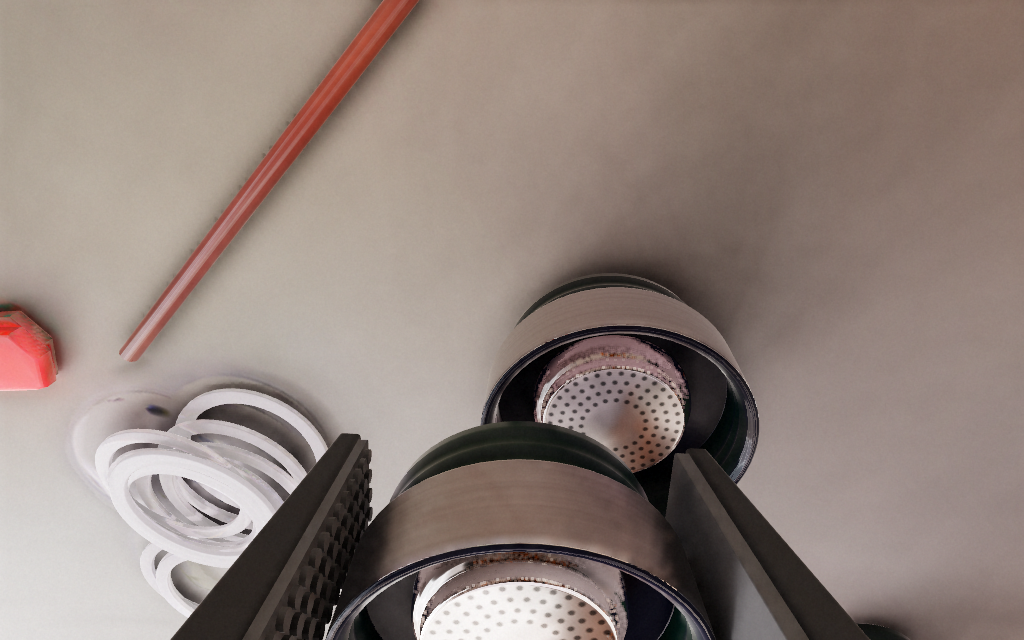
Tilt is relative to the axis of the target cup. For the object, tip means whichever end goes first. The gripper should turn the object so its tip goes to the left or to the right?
So the tip goes to the right.
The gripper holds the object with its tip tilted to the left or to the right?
The tip is tilted to the left.
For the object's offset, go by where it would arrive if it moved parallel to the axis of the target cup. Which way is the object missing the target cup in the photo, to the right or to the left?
It's missing it to the left.
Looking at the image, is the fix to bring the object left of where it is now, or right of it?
The fix is to bring it right.
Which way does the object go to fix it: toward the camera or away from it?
Toward the camera, 9.4 mm.
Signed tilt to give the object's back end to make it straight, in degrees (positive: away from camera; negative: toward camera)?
+5°
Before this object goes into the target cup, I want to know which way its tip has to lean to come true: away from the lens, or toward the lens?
Toward the lens
